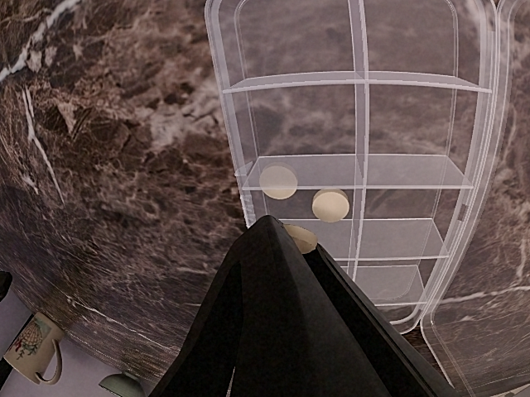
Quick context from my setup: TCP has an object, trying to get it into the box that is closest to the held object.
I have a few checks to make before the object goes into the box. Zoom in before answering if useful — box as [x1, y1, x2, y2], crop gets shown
[160, 80, 400, 320]
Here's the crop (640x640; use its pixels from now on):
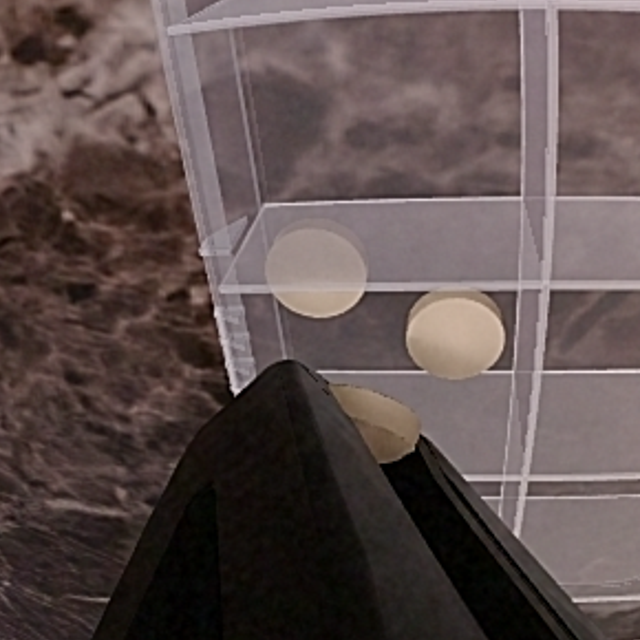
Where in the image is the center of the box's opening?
(384, 393)
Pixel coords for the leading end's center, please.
(362, 398)
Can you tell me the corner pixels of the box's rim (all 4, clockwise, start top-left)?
(221, 294), (540, 290), (521, 476), (259, 470)
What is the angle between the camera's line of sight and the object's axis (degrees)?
68 degrees
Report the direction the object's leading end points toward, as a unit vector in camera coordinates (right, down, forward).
[0.28, -0.85, 0.45]
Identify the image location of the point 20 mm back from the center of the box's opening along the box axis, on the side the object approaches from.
(362, 551)
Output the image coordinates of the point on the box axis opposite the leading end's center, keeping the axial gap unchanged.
(380, 422)
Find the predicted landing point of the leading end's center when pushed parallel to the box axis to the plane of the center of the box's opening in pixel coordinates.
(367, 370)
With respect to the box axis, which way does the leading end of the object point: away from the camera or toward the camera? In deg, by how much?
toward, 27 degrees
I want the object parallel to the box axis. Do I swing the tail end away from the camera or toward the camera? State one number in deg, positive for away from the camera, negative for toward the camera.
-27
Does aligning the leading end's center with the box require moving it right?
yes
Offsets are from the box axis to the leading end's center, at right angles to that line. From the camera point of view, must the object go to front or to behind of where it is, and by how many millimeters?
To behind, 2.7 mm
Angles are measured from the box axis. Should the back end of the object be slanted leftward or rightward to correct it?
It should be slanted rightward.
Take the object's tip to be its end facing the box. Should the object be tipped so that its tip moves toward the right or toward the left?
Its tip should move toward the left.
